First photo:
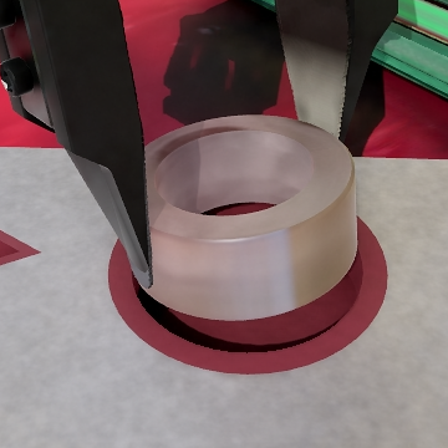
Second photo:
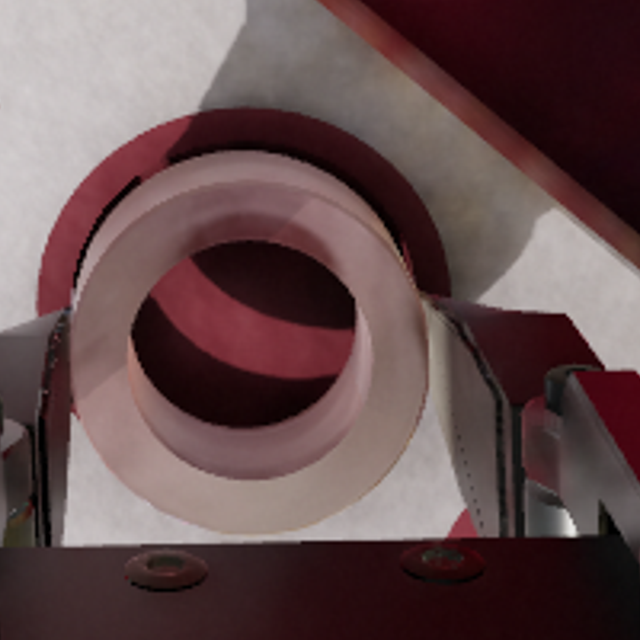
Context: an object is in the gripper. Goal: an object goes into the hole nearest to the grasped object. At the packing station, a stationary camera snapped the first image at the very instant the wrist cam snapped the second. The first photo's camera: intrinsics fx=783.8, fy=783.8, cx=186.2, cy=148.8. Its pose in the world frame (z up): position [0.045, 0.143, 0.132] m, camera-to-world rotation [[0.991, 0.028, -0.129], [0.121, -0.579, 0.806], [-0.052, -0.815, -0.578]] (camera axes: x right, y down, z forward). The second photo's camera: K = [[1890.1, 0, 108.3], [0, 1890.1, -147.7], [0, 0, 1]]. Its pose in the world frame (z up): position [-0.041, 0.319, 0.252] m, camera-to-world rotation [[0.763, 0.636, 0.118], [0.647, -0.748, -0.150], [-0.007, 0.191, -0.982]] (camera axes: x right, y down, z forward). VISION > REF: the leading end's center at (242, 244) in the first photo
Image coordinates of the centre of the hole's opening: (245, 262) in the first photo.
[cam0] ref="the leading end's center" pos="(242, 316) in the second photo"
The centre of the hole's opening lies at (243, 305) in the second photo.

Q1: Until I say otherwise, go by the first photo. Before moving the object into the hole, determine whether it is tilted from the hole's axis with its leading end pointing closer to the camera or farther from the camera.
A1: Closer
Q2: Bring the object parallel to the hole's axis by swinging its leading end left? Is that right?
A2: Yes
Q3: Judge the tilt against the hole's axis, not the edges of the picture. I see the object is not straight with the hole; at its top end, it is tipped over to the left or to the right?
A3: It is tipped to the left.
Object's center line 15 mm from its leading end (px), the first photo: (234, 177)
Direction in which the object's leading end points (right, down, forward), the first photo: [0.13, 0.86, 0.49]
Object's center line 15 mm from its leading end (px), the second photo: (249, 356)
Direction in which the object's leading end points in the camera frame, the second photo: [0.02, -0.06, 1.00]
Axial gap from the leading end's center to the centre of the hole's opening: 4.3 mm
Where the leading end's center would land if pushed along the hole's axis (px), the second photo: (240, 302)
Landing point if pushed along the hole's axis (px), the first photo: (242, 261)
